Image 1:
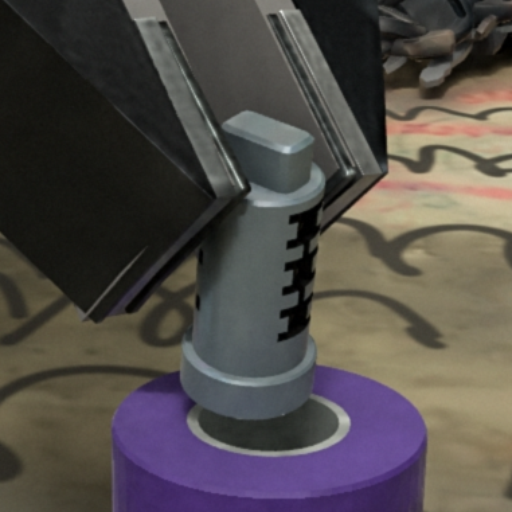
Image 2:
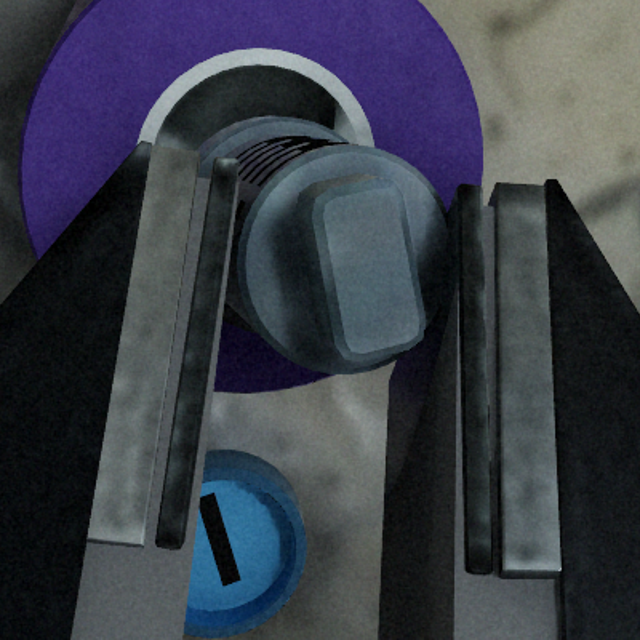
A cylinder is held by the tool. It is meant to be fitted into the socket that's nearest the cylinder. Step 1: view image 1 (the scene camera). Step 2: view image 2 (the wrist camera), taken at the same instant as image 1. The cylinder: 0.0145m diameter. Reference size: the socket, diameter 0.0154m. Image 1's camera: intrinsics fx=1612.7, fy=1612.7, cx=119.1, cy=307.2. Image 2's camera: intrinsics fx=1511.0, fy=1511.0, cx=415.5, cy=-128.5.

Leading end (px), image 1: (246, 381)
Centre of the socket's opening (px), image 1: (268, 420)
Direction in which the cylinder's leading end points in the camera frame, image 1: [-0.03, 0.83, 0.55]
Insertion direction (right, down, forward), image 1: [0.01, 0.93, 0.36]
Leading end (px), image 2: (269, 219)
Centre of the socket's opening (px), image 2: (256, 168)
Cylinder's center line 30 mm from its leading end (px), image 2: (367, 267)
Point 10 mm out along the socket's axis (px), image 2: (263, 204)
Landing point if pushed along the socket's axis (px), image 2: (266, 204)
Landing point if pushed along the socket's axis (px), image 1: (245, 414)

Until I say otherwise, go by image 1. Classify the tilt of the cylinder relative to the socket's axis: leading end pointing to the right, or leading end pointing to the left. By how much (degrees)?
Left, 3 deg

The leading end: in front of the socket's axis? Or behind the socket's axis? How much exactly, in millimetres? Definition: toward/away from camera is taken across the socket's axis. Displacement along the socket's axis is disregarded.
Behind, 1 mm

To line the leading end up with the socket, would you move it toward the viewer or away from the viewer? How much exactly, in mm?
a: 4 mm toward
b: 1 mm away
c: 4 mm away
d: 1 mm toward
d

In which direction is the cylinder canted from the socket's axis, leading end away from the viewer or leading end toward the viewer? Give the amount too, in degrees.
Away, 12 deg

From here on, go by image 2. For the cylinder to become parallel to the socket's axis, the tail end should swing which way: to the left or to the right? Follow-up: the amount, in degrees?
Left, 9 deg

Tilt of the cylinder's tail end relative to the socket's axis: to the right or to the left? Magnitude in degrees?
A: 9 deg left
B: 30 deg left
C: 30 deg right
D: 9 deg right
D
